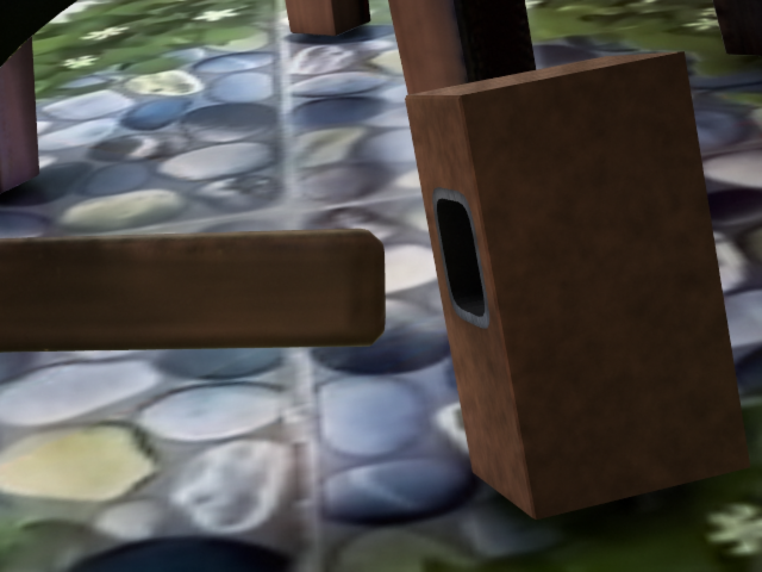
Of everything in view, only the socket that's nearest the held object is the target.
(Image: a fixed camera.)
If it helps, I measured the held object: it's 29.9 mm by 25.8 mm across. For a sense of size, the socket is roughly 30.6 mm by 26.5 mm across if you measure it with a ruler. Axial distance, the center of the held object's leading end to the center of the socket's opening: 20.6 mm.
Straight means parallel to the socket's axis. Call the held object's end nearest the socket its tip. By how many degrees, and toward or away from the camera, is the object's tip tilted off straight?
3 degrees, toward the camera.
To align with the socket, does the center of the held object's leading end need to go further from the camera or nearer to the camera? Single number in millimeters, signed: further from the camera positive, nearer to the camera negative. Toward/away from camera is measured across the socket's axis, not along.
2
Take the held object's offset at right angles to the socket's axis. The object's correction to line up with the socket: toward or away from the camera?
Away
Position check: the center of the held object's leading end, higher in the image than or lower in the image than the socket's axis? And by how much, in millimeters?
Lower, 3 mm
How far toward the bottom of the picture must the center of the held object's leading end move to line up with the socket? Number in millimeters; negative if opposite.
-3
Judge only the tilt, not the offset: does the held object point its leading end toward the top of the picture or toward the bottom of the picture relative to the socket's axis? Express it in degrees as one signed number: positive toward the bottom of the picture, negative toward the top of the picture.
11
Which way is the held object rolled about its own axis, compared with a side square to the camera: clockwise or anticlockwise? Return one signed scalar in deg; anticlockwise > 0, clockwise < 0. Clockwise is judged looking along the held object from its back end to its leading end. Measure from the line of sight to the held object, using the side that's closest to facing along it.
-4
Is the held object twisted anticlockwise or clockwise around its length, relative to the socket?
Anticlockwise
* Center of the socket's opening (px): (460, 256)
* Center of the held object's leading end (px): (378, 286)
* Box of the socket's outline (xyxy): [437, 198, 484, 316]
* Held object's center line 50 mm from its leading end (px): (155, 289)
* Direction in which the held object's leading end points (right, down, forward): [0.99, -0.01, 0.14]
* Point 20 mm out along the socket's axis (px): (376, 274)
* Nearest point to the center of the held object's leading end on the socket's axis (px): (373, 275)
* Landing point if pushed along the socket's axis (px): (464, 267)
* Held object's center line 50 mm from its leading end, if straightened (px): (160, 332)
